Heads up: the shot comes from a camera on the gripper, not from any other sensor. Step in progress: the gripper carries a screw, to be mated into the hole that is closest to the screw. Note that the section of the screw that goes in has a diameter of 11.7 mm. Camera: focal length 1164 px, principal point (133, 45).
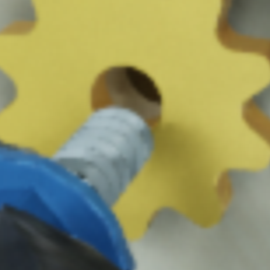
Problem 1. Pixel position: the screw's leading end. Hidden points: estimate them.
(124, 136)

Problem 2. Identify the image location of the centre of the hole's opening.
(125, 101)

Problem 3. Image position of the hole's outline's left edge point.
(89, 97)

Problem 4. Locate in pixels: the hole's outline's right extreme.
(162, 105)

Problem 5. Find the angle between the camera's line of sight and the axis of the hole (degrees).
28

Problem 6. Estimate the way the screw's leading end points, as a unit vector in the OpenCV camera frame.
[0.31, -0.31, 0.90]

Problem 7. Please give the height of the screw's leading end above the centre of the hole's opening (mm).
16.7

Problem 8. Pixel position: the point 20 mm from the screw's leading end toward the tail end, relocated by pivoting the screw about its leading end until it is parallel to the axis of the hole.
(81, 187)

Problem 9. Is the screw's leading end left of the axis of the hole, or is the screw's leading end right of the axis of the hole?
Right

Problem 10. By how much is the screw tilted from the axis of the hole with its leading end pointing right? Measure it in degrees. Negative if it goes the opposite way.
0

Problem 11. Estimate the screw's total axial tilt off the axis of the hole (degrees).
1
